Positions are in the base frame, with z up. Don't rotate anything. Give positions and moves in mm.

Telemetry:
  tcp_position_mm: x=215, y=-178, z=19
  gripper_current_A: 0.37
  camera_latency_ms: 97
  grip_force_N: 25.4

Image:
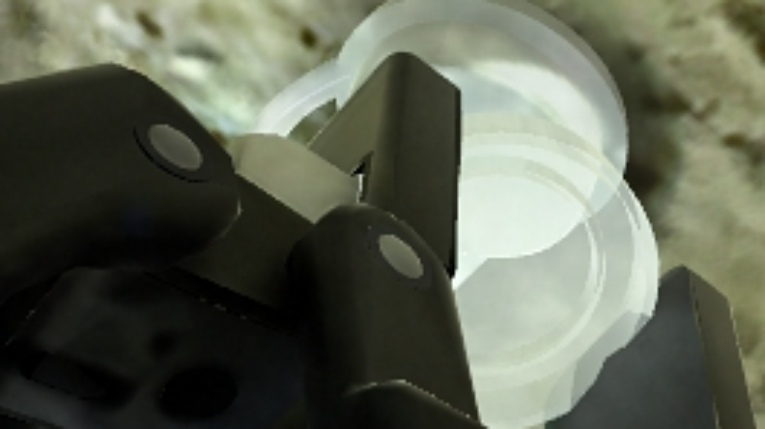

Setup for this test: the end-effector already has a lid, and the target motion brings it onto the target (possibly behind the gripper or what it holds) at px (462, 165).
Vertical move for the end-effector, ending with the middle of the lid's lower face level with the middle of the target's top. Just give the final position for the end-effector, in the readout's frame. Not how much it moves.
x=215, y=-178, z=9
